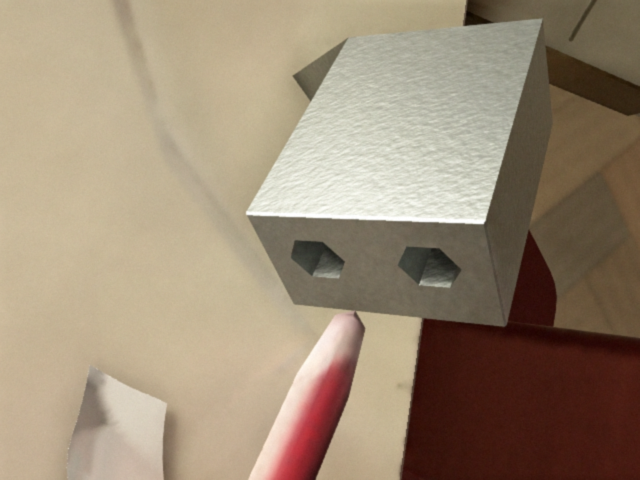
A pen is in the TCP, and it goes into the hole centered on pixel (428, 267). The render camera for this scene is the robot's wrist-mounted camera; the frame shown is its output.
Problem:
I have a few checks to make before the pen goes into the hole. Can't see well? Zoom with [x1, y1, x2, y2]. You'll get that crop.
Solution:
[210, 120, 570, 480]
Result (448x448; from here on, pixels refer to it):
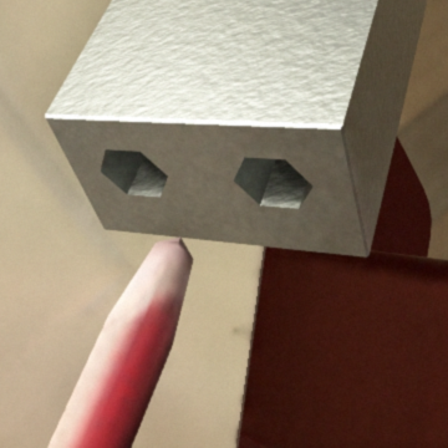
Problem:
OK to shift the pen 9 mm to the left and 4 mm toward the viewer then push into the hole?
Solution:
Not yet. That move goes the wrong way. Tilt the pen's rear end 3 deg toward the viewer, pivoting on its leading end. Move the pen 9 mm to the right and 4 mm toward the viewer. Then slide it straight in.
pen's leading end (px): (180, 236)
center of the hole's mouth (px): (272, 183)
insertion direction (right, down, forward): [0.35, -0.73, 0.59]
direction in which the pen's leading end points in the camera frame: [0.38, -0.75, 0.54]
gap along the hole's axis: 11 mm
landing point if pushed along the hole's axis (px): (204, 176)
